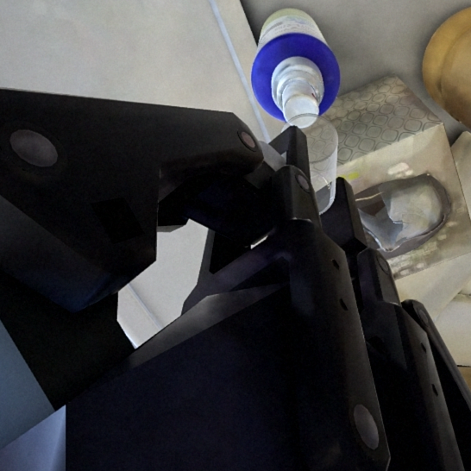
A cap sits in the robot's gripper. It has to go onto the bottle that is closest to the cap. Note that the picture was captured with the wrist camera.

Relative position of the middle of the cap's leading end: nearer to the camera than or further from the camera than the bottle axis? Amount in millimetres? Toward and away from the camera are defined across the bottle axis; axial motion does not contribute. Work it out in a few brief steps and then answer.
Leading end at x=309, y=139, bottle at x=301, y=111
Gap along the axis ≈ 23.1 mm
Pushed straight on, it lands at x=305, y=119
Its miss has a component of 8.3 px further from the camera
Scale that way ≈ 2.12 px/mm
Offset = 8.3 / 2.12 = 3.9 mm
Final answer: further, 3.9 mm
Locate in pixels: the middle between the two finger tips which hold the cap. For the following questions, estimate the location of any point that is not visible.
x=303, y=170
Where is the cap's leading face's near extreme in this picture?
x=304, y=113
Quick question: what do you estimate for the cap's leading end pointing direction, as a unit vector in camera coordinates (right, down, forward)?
[0.05, -0.57, 0.82]
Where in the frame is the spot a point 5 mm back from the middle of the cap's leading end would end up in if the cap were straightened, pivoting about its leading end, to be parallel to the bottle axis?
x=310, y=144
